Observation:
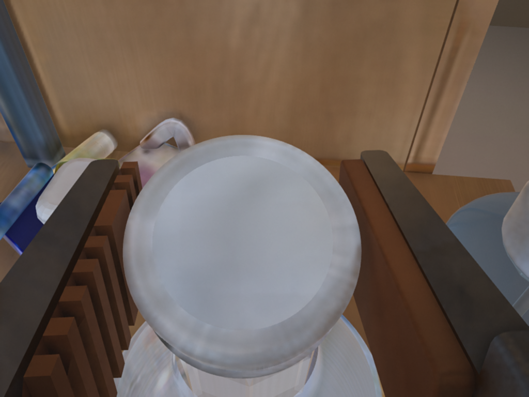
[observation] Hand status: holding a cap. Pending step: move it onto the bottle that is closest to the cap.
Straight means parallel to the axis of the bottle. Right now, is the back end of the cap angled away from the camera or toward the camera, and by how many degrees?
Toward the camera, 22.1 degrees
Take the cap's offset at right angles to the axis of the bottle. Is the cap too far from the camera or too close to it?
Too far from the camera, by 2.8 mm.
